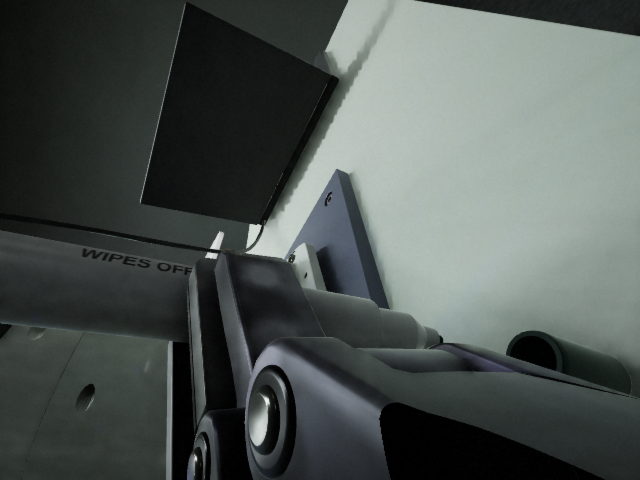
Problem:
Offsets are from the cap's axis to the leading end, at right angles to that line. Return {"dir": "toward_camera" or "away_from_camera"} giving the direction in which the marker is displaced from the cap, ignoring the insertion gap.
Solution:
{"dir": "away_from_camera"}

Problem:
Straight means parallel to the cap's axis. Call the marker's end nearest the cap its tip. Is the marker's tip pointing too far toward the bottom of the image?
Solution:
No

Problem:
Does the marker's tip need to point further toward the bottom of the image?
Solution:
Yes

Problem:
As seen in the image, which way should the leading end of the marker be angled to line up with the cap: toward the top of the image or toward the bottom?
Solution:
bottom

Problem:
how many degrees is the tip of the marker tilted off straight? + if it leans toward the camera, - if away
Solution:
-3°

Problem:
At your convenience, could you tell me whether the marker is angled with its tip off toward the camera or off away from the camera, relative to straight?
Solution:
Away
